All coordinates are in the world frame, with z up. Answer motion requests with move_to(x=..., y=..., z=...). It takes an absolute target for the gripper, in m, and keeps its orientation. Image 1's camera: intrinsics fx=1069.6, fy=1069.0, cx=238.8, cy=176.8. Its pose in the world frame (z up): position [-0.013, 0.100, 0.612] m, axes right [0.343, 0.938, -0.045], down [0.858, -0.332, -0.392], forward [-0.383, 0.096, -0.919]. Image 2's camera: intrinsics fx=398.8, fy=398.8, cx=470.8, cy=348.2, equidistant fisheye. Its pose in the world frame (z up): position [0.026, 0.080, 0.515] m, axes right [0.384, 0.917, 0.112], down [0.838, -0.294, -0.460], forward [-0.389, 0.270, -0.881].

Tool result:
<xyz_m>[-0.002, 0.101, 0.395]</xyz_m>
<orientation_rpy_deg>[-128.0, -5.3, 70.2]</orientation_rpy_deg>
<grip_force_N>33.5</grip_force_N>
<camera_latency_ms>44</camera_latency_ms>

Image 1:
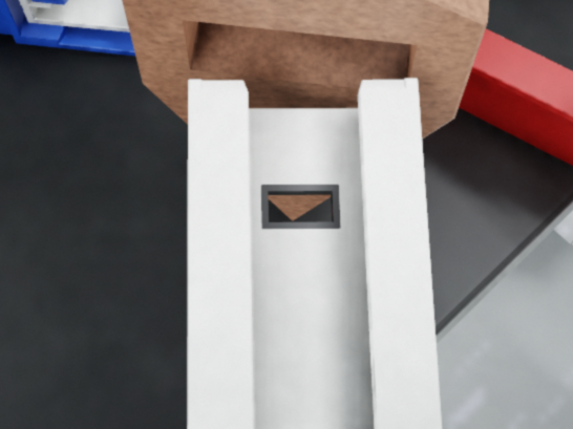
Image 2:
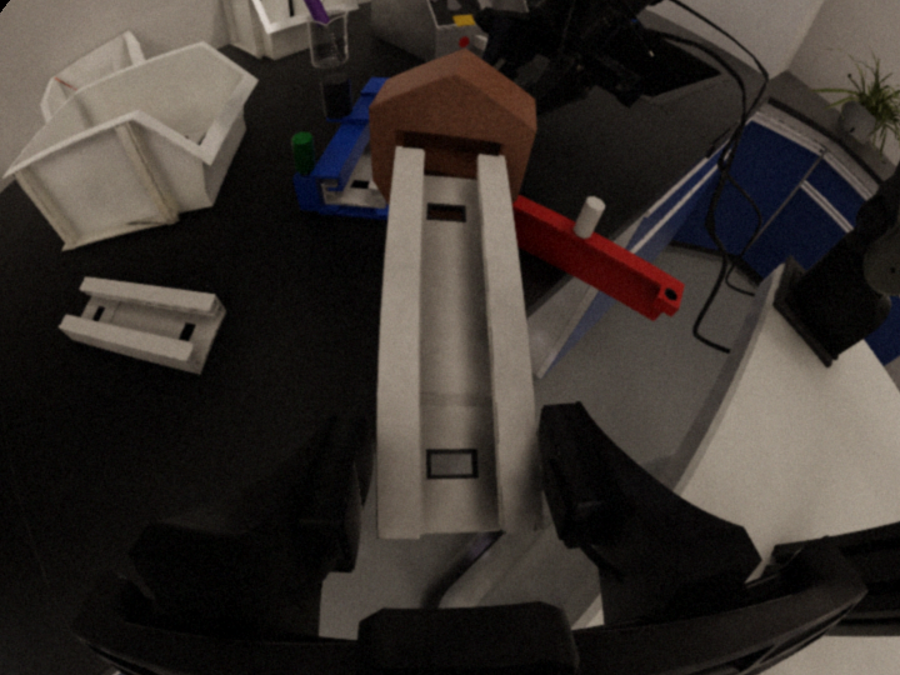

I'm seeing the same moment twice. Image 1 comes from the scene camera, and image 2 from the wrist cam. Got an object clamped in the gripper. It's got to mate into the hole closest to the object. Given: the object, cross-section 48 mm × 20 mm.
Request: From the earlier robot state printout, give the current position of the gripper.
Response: [-0.002, 0.101, 0.395]
